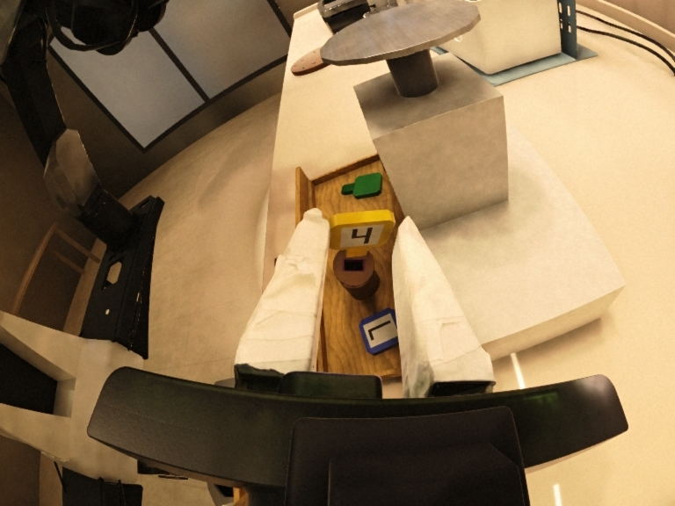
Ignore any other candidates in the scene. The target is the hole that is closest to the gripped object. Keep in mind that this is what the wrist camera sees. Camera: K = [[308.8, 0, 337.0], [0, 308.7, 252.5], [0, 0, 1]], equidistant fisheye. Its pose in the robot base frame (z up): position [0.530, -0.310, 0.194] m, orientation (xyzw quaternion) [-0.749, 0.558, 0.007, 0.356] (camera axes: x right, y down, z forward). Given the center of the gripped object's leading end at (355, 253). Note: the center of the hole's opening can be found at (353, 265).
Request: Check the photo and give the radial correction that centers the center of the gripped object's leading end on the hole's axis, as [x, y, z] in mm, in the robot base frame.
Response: [-2.0, 0.0, -0.6]

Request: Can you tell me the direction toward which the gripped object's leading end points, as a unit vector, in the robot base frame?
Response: [0.04, 0.48, -0.88]

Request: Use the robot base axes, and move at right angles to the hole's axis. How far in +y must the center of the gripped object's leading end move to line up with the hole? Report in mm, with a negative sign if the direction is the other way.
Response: 0.0

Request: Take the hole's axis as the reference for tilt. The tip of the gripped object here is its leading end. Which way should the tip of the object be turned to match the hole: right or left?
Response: Right

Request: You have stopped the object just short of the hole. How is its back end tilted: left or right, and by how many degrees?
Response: Right, 4°

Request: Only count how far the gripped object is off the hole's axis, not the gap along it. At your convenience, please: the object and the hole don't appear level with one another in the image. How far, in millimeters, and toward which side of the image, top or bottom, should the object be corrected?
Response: Toward the bottom, 2.0 mm

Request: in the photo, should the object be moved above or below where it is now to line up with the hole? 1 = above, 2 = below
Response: 2

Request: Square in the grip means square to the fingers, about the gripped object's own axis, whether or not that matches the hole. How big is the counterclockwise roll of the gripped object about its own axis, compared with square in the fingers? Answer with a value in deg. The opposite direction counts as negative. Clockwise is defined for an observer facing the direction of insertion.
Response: +10

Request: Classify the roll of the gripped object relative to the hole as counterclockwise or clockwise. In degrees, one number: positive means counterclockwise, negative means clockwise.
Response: +9

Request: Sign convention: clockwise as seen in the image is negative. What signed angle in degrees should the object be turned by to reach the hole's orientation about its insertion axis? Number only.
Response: -9

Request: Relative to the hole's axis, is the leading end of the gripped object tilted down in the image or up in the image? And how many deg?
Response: Down, 12°

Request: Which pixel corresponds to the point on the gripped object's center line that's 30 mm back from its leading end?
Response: (361, 227)

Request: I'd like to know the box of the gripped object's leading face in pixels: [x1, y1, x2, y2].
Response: [345, 249, 364, 258]

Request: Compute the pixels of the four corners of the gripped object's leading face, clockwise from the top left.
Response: (345, 251), (363, 249), (364, 256), (346, 258)

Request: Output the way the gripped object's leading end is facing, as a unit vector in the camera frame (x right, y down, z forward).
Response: [-0.03, 0.37, 0.93]

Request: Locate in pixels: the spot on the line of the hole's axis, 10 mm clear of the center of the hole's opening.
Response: (353, 262)

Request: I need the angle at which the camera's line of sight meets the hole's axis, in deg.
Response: 8°

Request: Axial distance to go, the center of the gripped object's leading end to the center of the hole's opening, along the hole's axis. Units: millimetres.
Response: Can't tell exactly when looking along the axis: roughly 16 to 35 mm. A look from the side would settle it.

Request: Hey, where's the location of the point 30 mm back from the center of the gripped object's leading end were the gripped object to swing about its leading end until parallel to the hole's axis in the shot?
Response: (356, 241)

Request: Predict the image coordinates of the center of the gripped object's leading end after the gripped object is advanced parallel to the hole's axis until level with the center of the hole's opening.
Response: (354, 261)

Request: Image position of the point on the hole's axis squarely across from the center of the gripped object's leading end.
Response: (354, 257)
